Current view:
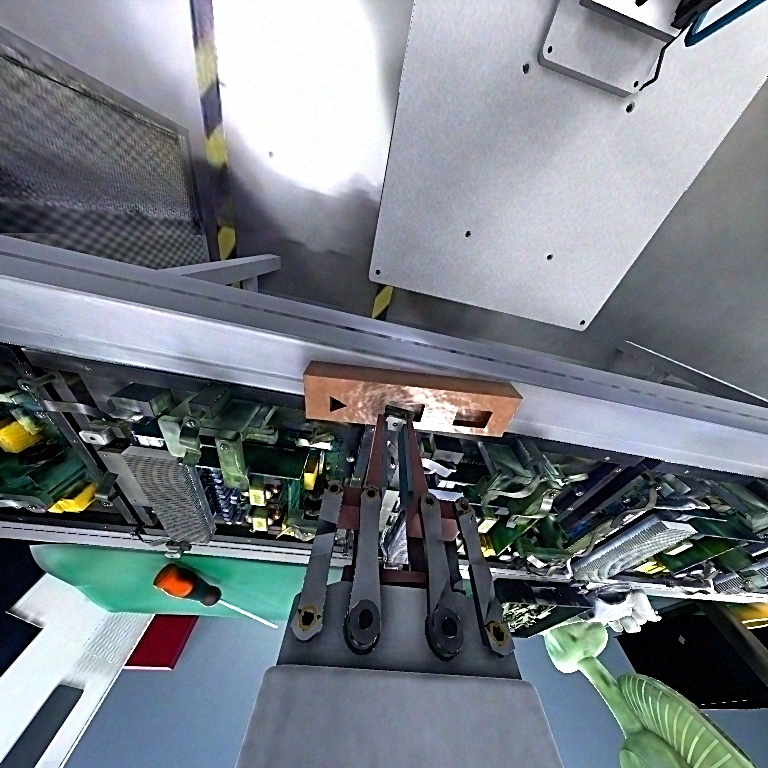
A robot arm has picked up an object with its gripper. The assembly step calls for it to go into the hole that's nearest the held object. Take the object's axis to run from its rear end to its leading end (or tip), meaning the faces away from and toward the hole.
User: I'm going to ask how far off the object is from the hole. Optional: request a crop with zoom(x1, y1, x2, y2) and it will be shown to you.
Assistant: zoom(340, 370, 440, 470)
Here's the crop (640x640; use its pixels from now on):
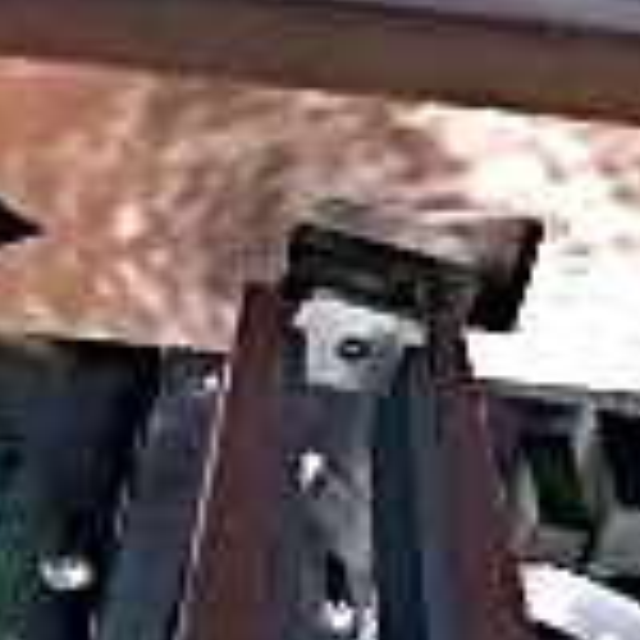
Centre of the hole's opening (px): (418, 268)
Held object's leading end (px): (370, 284)
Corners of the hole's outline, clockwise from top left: (315, 197), (547, 222), (514, 334), (295, 312)
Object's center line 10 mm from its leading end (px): (373, 334)
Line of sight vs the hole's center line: 40°
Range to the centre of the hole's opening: 18.8 cm
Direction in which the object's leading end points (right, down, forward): [0.01, -0.49, 0.87]
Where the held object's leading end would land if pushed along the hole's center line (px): (368, 266)

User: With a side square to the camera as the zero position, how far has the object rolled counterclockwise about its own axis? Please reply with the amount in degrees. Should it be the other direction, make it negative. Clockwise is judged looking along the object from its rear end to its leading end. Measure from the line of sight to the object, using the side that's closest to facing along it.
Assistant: -22

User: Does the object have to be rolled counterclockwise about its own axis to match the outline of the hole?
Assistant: Yes
